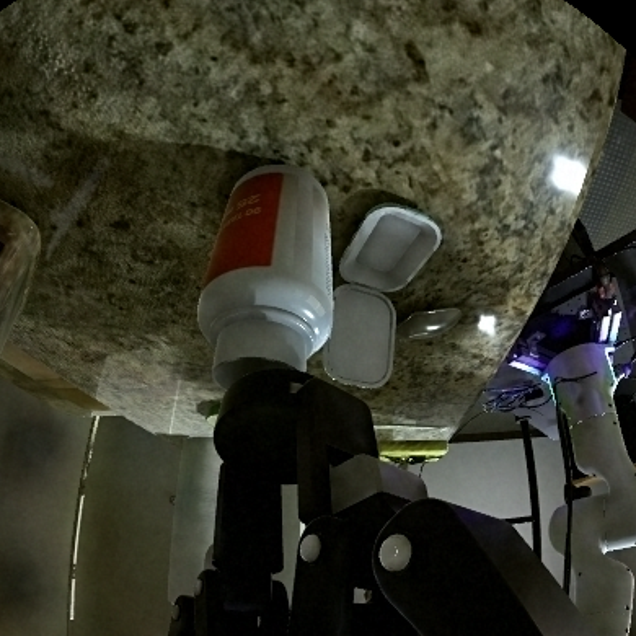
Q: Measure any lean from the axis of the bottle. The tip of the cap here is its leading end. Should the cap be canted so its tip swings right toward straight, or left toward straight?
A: Left

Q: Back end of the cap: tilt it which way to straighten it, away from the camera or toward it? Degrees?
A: Away from the camera, 22°

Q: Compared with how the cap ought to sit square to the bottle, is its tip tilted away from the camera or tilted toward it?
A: Away from the camera

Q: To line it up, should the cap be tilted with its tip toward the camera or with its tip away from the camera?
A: Tilt it 22° with its tip toward the camera.

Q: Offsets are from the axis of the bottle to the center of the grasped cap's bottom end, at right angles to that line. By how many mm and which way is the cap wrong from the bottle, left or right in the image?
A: 9 mm right

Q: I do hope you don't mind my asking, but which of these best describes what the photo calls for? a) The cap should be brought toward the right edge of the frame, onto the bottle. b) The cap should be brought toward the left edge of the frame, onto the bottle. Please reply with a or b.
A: b
